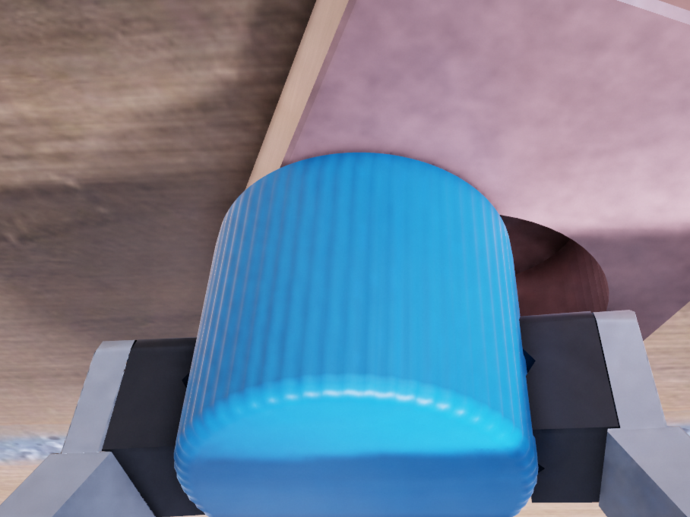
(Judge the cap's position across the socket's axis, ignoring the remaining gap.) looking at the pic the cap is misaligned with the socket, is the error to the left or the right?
to the left
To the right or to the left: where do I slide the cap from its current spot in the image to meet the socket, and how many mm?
To the right, 13.7 mm
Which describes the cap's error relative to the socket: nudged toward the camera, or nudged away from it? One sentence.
It's nudged toward the camera.
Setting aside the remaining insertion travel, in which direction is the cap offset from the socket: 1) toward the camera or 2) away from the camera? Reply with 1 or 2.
1
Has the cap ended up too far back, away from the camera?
No
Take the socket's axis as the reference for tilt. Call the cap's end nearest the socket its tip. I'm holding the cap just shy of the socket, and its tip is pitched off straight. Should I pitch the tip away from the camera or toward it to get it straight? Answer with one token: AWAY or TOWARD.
TOWARD
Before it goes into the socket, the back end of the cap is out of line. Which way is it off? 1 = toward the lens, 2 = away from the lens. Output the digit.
1
